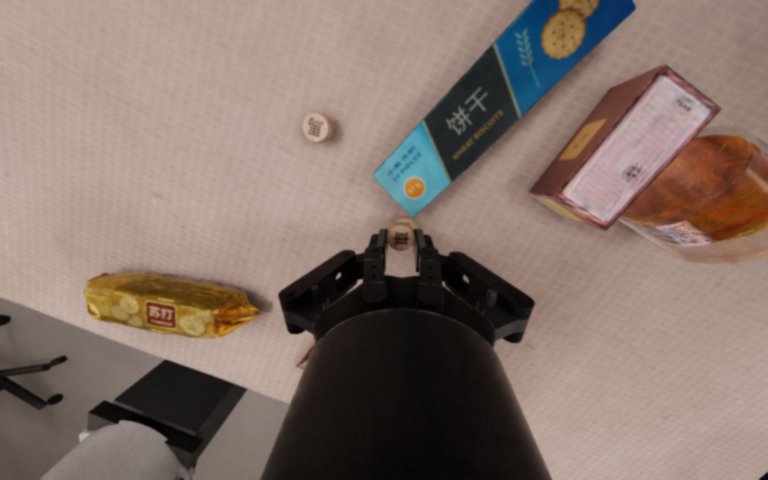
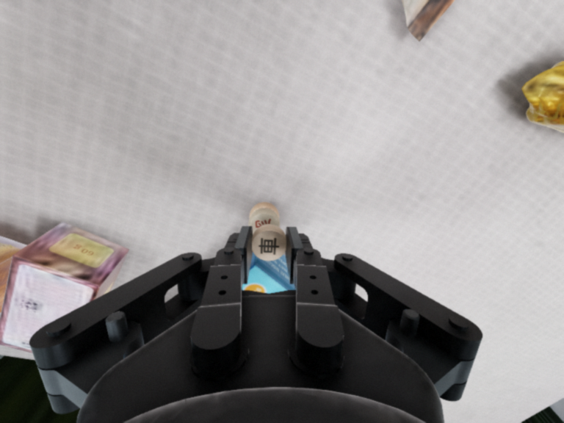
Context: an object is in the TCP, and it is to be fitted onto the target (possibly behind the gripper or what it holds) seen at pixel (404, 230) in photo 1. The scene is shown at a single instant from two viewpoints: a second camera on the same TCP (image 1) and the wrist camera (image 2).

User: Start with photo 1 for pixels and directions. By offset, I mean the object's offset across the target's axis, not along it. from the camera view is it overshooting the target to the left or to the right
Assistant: to the left

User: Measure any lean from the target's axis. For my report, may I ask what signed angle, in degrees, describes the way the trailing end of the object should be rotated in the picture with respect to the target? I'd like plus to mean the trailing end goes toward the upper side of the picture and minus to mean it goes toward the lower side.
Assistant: +5°

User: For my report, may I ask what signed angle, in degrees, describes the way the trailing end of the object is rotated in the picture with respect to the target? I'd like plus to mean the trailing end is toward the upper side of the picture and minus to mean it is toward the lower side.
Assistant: -5°

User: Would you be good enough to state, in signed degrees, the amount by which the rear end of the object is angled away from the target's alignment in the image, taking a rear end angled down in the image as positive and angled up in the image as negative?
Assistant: +5°
